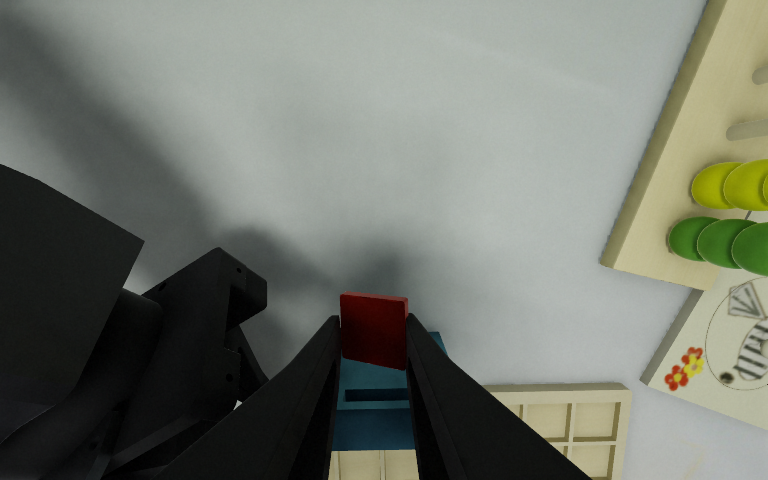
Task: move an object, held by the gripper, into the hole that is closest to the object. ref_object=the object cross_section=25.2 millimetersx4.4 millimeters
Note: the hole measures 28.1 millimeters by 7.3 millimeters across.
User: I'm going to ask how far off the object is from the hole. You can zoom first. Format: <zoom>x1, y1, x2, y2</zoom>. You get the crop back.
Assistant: <zoom>240, 210, 510, 480</zoom>
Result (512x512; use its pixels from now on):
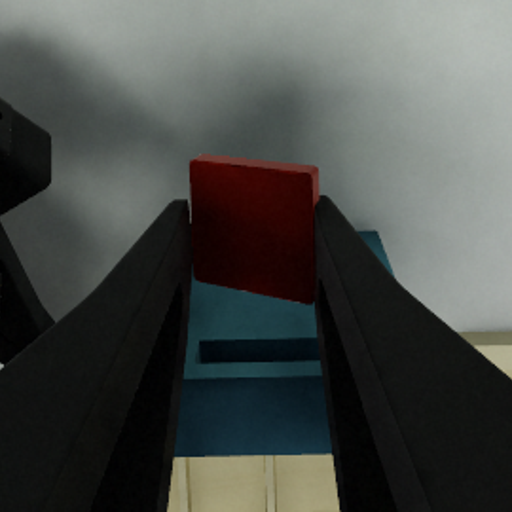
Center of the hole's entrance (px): (259, 350)
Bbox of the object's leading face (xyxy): [192, 270, 320, 307]
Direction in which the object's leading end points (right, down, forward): [0.02, 0.99, 0.13]
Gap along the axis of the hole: 0.0222 m
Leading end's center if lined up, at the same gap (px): (256, 257)
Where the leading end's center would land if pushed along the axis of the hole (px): (259, 389)
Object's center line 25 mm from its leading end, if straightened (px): (250, 165)

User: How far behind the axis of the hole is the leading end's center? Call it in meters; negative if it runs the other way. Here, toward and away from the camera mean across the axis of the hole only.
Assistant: -0.0111

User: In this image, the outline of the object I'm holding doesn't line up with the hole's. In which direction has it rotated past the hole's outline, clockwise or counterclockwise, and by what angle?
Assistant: Clockwise, 21°.

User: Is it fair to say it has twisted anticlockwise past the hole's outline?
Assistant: No

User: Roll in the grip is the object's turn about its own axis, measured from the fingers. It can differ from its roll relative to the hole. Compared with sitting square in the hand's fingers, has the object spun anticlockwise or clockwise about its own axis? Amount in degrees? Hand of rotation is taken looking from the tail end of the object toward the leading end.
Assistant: Clockwise, 23°
